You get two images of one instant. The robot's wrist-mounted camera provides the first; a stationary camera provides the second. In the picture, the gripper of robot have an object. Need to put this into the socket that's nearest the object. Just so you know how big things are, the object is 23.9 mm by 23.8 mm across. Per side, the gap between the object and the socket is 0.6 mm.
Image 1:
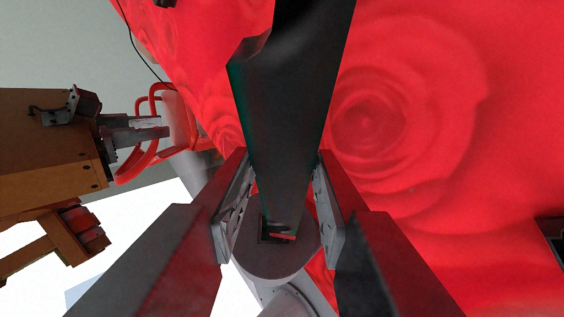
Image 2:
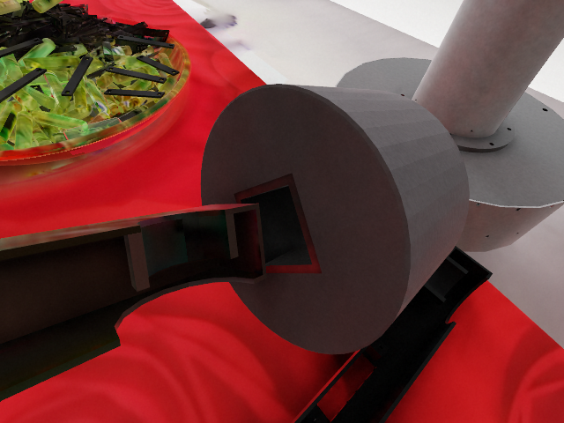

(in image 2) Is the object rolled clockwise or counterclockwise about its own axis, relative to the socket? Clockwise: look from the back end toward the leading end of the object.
clockwise
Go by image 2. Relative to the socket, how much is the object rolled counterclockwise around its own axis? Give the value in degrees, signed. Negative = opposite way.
-10
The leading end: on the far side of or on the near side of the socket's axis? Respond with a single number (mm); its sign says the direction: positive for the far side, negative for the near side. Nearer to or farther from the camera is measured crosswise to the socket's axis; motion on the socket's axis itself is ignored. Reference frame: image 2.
10.5
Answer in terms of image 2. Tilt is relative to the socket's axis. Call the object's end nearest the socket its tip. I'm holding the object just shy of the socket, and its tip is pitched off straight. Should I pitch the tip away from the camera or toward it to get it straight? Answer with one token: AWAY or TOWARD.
TOWARD
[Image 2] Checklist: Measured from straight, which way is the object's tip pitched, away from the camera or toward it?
The tip is pitched 5° away from the camera.
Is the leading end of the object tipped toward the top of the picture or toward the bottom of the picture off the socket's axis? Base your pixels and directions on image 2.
down
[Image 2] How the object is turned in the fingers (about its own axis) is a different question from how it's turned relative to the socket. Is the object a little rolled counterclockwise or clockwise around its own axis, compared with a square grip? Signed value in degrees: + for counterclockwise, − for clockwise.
-7
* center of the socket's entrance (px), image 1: [273, 227]
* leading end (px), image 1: [284, 225]
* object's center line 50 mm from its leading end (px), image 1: [284, 207]
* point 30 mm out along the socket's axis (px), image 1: [274, 215]
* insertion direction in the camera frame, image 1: [-0.07, 0.65, 0.76]
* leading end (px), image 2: [238, 238]
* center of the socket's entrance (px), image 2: [273, 229]
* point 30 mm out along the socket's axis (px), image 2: [191, 264]
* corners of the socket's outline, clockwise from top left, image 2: [240, 199], [288, 184], [312, 264], [261, 265]
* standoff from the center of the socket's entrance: 7.1 mm
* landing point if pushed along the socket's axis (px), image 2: [253, 232]
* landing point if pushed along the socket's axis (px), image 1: [283, 227]
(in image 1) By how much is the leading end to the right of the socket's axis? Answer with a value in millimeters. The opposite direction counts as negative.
10.5
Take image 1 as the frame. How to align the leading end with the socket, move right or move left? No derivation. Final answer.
left
